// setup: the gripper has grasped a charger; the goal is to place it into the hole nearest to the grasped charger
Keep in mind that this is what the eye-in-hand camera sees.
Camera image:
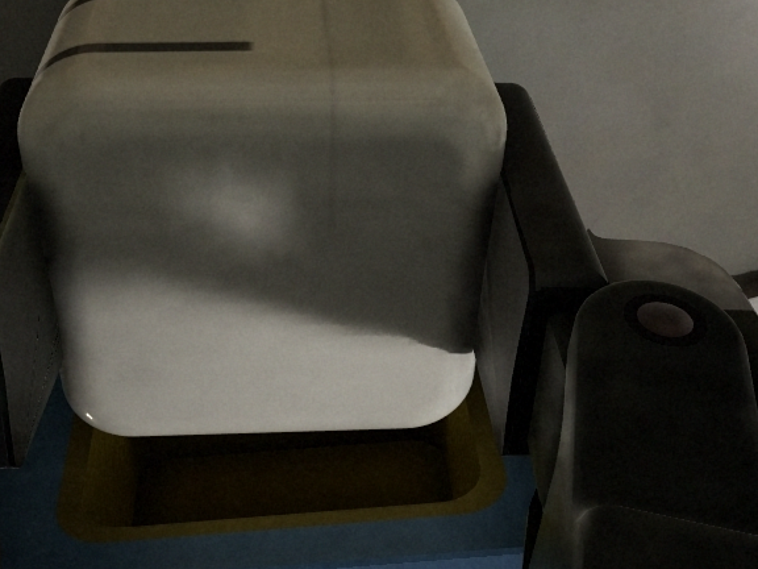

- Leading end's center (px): [270, 360]
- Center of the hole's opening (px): [279, 410]
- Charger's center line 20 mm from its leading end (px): [267, 226]
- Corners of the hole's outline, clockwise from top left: [108, 338], [446, 312], [487, 498], [76, 531]
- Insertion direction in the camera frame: [0.05, 0.80, 0.60]
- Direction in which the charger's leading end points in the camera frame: [-0.01, 0.83, 0.55]
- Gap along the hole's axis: 0.0091 m
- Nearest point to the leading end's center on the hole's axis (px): [273, 361]
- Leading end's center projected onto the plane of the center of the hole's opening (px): [276, 410]
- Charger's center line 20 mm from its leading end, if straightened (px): [255, 233]
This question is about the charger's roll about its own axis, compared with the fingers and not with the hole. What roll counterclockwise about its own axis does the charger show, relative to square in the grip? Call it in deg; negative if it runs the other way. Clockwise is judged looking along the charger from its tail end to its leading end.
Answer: 1
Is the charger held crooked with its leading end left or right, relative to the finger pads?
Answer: Right
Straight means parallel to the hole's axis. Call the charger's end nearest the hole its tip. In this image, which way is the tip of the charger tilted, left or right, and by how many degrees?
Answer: Left, 4 degrees
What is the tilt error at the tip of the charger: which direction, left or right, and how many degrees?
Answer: Left, 4°
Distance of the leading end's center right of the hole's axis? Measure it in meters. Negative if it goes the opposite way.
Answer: -0.0004
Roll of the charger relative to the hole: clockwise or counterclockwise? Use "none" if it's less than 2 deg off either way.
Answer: none
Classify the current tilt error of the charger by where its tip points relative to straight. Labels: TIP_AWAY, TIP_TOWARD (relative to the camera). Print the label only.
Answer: TIP_TOWARD
